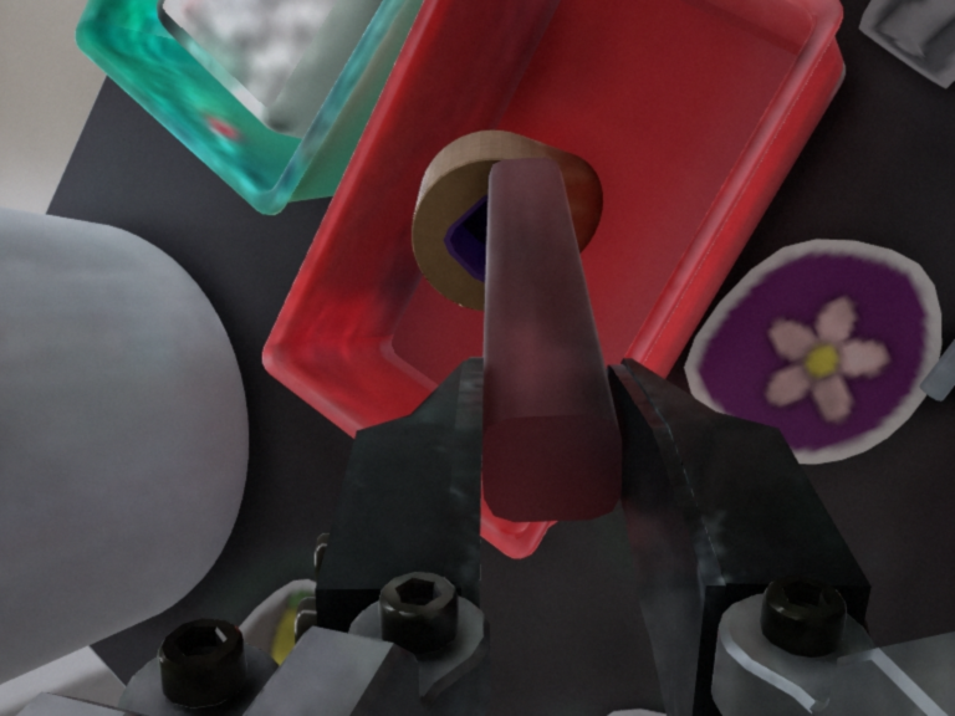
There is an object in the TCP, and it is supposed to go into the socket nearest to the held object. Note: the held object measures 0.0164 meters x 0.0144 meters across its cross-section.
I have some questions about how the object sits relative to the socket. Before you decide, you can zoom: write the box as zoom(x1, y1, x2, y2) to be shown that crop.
zoom(380, 60, 670, 350)
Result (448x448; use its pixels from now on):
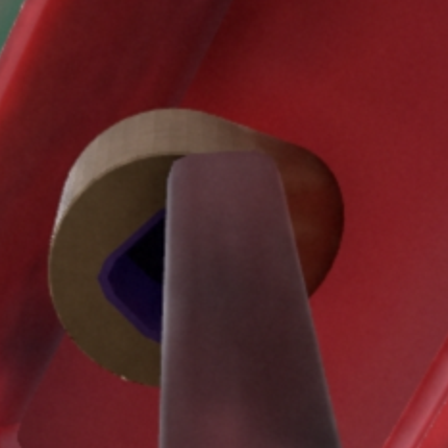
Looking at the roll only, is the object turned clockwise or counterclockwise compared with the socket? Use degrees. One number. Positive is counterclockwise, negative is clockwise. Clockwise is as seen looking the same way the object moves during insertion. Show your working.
Across its leading end, its midline runs from (168, 202) to (280, 197)
Matched to the socket, that would run from (183, 236) to (266, 162)
So it's rolled about 40° clockwise
Answer: -40
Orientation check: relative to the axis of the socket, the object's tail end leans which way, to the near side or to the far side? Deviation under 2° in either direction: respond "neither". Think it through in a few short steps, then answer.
If it were straight, the object would be seen about 17° from end-on
It's seen about 16° from end-on
Its tail end leans 17 - 16 = 1° to the near side, so its leading end points to the far side
Answer: neither
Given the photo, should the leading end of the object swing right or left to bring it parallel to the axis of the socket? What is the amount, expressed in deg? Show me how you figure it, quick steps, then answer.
Leading end at (224, 199)
50 mm back along its center line: (235, 314)
If it were straight, that would be at (235, 325)
The difference has a component of 0.2 px right
At about 8.49 px/mm, that's 0.2 / 8.49 = 0.0 mm
Its tail end leans asin(0.0 / 50) = 0° that way
Answer: 0°
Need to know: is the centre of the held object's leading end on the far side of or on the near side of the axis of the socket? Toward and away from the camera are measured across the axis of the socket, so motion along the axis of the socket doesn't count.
near side
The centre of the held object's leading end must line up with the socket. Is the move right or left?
left
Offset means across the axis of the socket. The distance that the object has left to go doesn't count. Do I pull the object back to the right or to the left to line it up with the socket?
left
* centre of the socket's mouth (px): (173, 275)
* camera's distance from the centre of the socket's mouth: 23.4 cm
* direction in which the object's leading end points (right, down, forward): [0.02, -0.42, 0.91]
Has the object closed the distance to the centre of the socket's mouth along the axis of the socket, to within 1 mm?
yes
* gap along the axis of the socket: 0.7 mm
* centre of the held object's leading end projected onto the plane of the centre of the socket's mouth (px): (224, 198)
